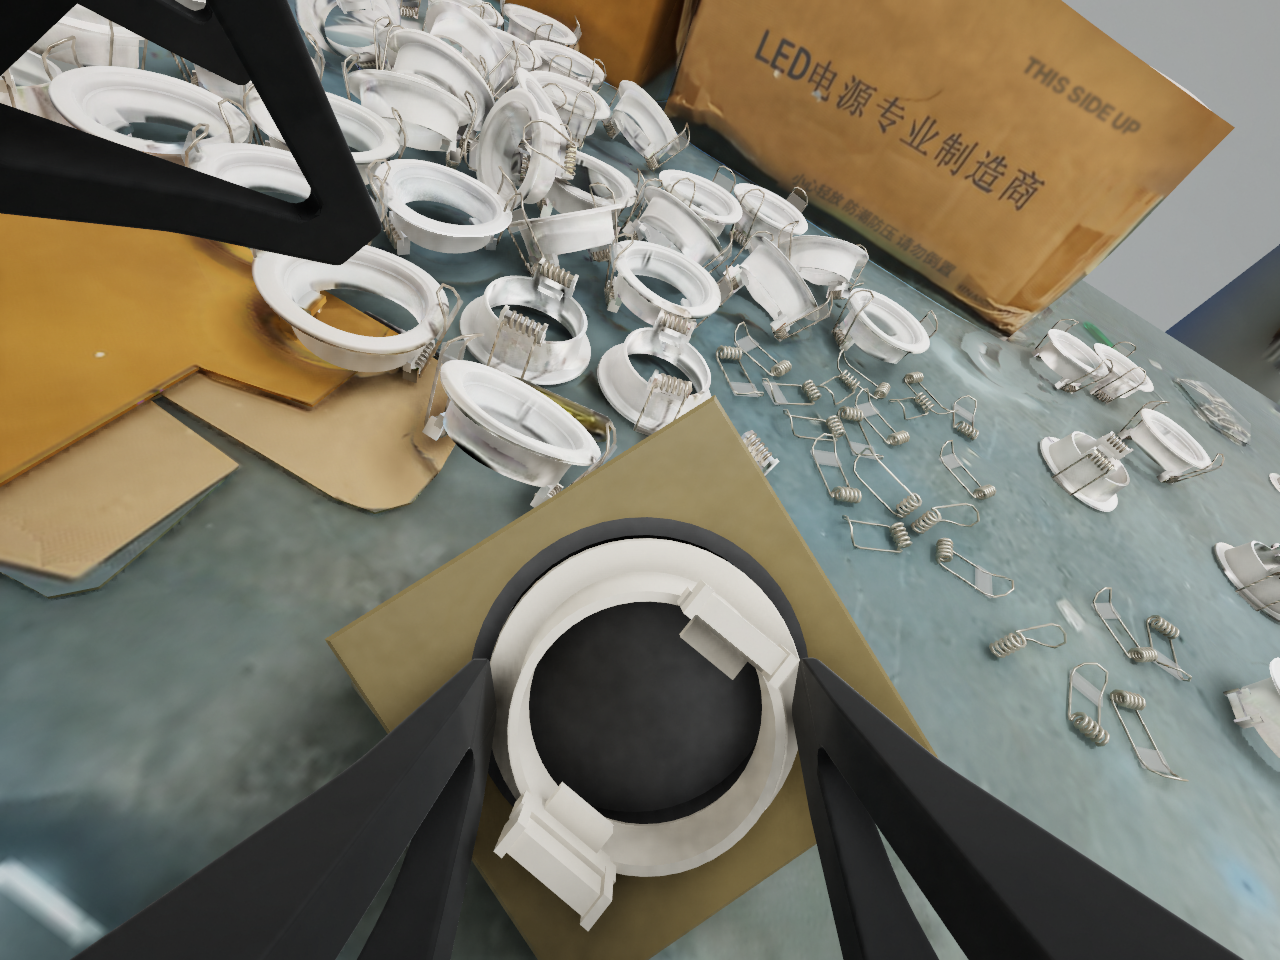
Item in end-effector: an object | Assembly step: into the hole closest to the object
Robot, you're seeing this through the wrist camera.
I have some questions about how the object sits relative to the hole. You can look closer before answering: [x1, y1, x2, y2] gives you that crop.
[410, 440, 910, 940]
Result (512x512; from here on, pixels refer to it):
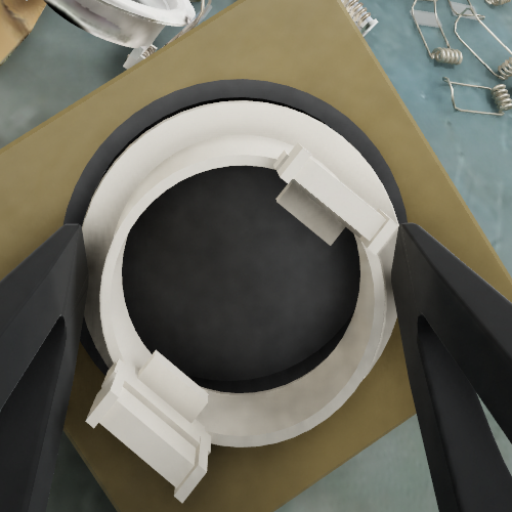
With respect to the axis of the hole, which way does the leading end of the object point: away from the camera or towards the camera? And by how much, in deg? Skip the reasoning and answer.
Away, 5°
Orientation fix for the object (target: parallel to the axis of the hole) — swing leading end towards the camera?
Yes
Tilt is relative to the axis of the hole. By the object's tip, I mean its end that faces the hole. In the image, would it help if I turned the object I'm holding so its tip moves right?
No
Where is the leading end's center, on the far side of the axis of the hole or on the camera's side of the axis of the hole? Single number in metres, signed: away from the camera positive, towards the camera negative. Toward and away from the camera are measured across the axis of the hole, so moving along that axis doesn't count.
0.000
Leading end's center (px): (240, 263)
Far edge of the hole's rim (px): (270, 406)
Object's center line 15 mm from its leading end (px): (242, 292)
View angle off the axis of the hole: 21°
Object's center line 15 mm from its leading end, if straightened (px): (248, 298)
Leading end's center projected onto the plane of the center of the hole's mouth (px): (238, 254)
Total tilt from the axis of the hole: 5°
